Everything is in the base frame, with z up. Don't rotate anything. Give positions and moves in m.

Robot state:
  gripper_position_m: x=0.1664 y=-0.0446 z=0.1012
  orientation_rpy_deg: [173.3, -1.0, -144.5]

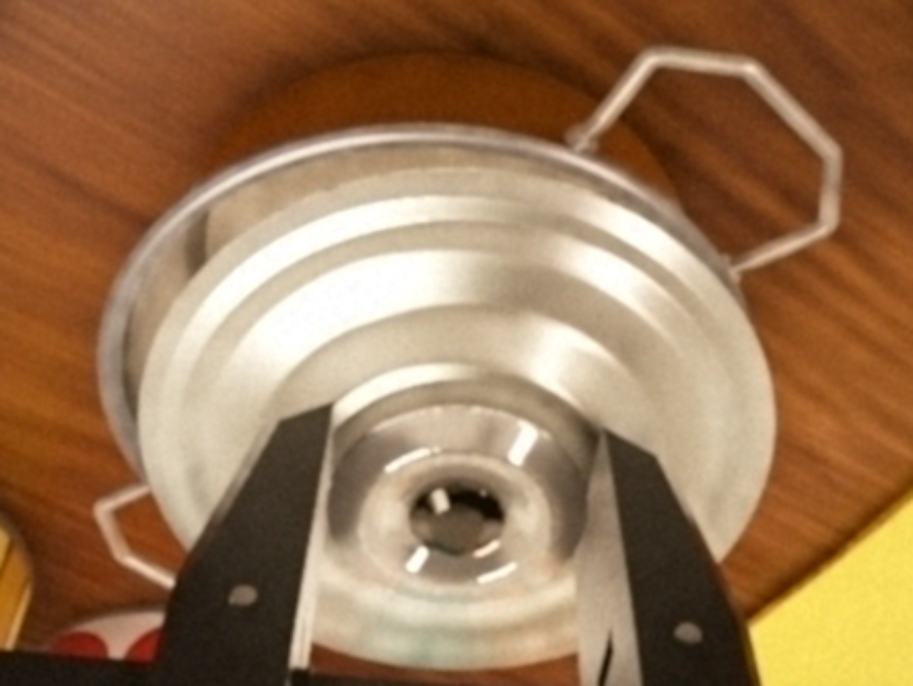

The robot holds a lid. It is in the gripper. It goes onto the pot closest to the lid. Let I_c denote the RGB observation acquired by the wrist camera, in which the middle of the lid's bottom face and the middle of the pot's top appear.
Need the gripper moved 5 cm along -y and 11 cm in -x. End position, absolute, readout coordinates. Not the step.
x=0.0564 y=-0.0946 z=0.1012
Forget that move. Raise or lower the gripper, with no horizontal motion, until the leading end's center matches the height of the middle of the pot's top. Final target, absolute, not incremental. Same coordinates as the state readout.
x=0.1664 y=-0.0446 z=0.0928
